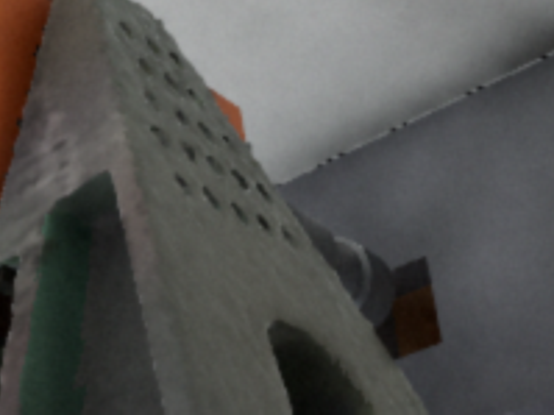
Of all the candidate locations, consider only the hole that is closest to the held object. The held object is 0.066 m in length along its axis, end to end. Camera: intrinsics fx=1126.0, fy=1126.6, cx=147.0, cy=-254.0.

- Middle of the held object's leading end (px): (363, 291)
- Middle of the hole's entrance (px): (399, 311)
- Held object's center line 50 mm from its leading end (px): (83, 142)
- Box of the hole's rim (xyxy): [360, 255, 442, 368]
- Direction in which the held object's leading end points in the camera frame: [0.57, 0.54, 0.62]
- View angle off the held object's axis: 28.7°
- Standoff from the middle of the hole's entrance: 6.9 mm
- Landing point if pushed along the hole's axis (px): (401, 313)
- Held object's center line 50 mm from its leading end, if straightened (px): (14, 94)
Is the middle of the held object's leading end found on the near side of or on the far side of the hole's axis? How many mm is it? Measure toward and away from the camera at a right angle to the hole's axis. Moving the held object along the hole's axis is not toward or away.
Near side, 0.4 mm
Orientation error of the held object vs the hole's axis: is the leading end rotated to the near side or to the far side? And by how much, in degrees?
Far side, 13.0°
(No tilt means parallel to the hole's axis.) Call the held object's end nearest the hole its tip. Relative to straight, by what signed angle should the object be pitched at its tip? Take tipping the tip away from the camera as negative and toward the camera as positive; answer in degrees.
+13.0°
